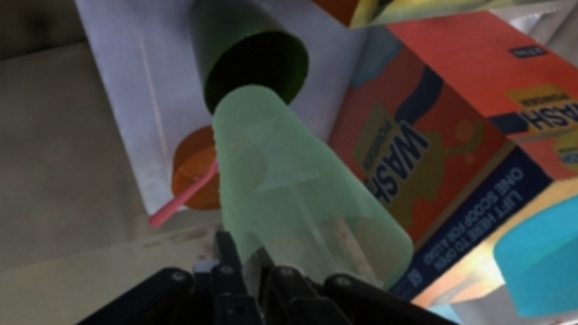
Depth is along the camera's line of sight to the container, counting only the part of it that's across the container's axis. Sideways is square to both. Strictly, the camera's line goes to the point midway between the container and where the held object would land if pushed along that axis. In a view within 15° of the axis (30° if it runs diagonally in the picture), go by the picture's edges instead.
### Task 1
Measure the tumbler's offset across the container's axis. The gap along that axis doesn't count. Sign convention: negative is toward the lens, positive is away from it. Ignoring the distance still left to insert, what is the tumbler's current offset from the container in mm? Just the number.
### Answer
17.7
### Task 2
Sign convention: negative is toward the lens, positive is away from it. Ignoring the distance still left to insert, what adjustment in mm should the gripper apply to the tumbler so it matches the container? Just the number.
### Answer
-17.7
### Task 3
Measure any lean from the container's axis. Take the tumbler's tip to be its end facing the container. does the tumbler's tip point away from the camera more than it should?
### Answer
yes
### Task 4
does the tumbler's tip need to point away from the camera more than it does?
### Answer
no
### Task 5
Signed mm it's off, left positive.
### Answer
16.9 mm
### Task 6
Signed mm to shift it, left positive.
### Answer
-16.9 mm
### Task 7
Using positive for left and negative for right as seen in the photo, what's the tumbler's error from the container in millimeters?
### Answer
+16.9 mm
